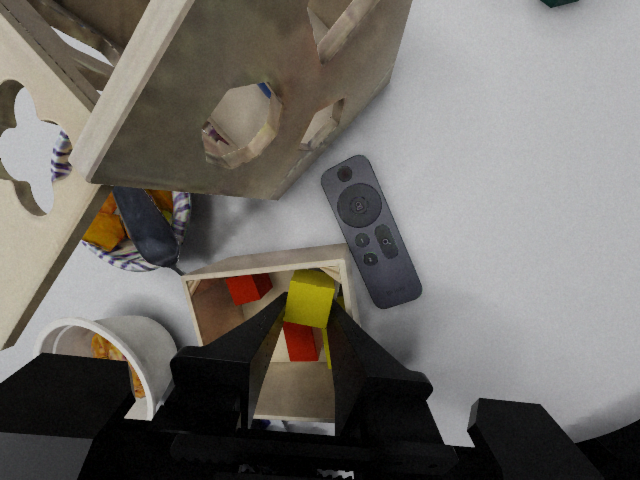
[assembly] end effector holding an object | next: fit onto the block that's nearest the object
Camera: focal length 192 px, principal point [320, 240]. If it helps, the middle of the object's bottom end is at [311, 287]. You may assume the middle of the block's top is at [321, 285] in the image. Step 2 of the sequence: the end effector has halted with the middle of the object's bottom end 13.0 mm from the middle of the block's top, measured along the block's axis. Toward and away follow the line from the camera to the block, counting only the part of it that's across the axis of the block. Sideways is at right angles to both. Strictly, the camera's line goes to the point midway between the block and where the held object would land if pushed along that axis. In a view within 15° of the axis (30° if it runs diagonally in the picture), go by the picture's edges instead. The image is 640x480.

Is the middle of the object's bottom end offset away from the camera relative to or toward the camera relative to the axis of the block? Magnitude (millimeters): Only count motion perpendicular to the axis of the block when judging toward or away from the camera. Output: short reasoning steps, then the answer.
Leading end at [311, 287], block at [321, 285]
Gap along the axis ≈ 13.0 mm
Pushed straight on, it lands at [314, 281]
Its miss has a component of 0.3 px toward the camera
Scale that way ≈ 1.09 px/mm
Offset = 0.3 / 1.09 = 0.3 mm
Final answer: toward, 0.3 mm
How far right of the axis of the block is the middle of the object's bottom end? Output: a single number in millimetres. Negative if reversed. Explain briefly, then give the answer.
Leading end at [311, 287], block at [321, 285]
Gap along the axis ≈ 13.0 mm
Pushed straight on, it lands at [314, 281]
Its miss has a component of 8.4 px left
Scale that way ≈ 1.18 px/mm
Offset = 8.4 / 1.18 = 7.1 mm
Final answer: -7.1
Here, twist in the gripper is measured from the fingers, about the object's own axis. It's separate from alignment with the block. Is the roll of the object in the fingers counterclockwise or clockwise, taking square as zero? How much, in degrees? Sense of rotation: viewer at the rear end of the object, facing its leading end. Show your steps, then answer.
Across its leading end, its midline runs from [292, 284] to [329, 291]
Square in the fingers, that would run from [292, 284] to [329, 290]
So it's rolled about 2° clockwise
Final answer: clockwise, 2 degrees
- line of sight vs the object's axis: 25 degrees
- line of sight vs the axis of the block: 25 degrees
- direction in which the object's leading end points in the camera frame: [0.02, -0.19, 0.98]
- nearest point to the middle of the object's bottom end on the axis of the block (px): [319, 292]
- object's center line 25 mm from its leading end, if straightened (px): [302, 303]
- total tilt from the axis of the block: 9 degrees
